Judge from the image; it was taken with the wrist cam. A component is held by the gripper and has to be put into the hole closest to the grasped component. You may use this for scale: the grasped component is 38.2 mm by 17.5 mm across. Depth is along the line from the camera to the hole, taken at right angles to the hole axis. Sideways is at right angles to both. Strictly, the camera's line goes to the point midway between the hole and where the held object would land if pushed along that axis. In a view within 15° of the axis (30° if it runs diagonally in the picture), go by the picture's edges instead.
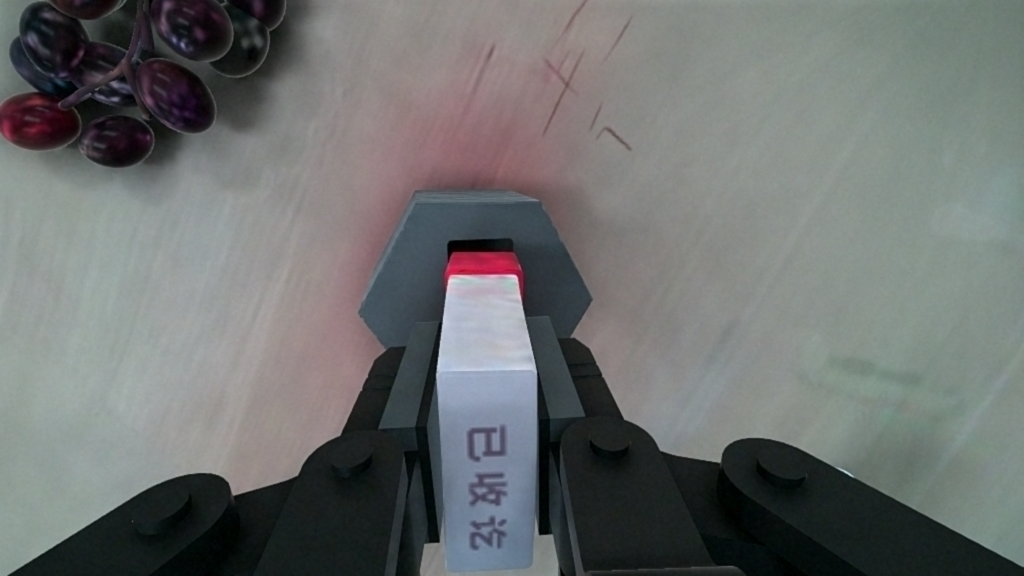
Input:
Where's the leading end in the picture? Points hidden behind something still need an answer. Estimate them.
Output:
[484, 318]

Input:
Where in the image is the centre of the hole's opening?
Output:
[481, 306]

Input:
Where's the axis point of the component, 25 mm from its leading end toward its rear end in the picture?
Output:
[484, 356]

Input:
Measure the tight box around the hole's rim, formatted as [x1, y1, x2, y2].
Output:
[446, 238, 513, 371]

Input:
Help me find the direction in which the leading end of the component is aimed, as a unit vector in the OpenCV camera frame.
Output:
[-0.07, -0.27, 0.96]

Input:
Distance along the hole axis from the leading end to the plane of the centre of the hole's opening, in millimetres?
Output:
5 mm

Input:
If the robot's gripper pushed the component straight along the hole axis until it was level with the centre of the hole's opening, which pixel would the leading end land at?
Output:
[481, 313]

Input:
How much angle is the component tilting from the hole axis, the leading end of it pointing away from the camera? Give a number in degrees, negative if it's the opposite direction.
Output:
3

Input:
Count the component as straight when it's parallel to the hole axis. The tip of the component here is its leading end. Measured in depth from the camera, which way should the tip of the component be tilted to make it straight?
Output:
Toward the camera

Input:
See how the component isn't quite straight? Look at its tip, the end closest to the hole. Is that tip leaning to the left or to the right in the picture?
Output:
Right

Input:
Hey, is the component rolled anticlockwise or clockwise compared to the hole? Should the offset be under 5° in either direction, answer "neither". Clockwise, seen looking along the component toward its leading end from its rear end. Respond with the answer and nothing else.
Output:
neither

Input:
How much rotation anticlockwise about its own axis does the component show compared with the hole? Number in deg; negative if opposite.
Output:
-1

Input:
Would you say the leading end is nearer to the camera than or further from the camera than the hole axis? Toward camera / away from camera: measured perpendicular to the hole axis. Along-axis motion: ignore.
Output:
further

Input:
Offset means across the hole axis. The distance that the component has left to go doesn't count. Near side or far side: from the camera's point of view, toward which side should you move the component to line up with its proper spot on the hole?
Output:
Near side

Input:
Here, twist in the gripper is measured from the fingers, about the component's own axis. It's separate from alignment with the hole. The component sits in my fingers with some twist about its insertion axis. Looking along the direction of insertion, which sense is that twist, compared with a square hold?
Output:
Clockwise

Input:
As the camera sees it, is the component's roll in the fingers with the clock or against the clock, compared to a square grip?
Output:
with the clock

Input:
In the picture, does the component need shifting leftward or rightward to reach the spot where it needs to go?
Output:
It needs shifting rightward.

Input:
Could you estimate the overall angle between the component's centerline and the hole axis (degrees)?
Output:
8°
